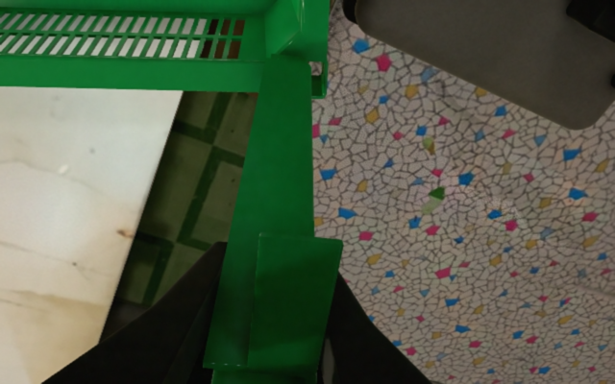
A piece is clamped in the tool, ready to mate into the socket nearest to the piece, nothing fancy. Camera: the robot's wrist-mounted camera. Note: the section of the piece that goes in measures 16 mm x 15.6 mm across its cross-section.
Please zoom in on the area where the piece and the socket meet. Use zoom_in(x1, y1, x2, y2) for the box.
zoom_in(230, 20, 360, 150)
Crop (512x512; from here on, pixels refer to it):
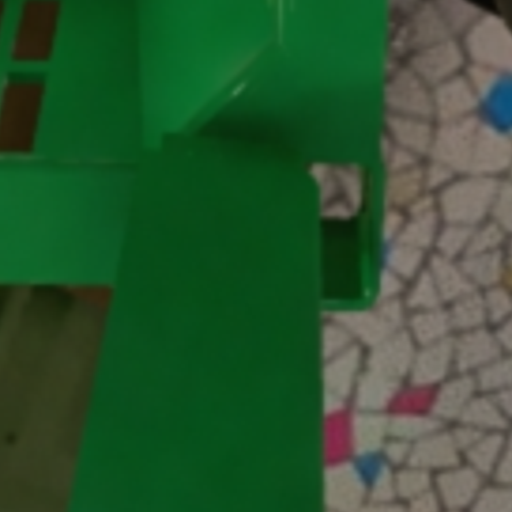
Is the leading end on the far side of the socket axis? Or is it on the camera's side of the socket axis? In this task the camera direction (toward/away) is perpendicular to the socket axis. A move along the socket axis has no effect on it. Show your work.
Leading end at (227, 208), socket at (299, 232)
Gap along the axis ≈ 2.4 mm
Pushed straight in, it lands at (227, 200)
Its miss has a component of 31.0 px towards the camera
Scale that way ≈ 8.52 px/mm
Offset = 31.0 / 8.52 = 3.6 mm
Final answer: Camera's side
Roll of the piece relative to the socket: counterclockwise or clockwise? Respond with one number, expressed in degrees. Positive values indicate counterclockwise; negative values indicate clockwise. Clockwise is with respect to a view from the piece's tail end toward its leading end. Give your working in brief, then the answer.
Across its leading end, its midline runs from (157, 199) to (296, 216)
Matched to the socket, that would run from (157, 205) to (297, 210)
So it's rolled about 5° clockwise
Final answer: -5
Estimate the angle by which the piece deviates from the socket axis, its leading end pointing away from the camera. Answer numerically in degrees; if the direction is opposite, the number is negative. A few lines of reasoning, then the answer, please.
If it were straight, the piece would be seen about 21° from end-on
It's seen about 20° from end-on
Its tail end leans 21 - 20 = 1° towards the camera, so its leading end points away from the camera
Final answer: 1
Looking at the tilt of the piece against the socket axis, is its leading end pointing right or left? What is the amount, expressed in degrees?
Right, 1°
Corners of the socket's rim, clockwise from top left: (229, 161), (374, 165), (367, 301), (228, 297)
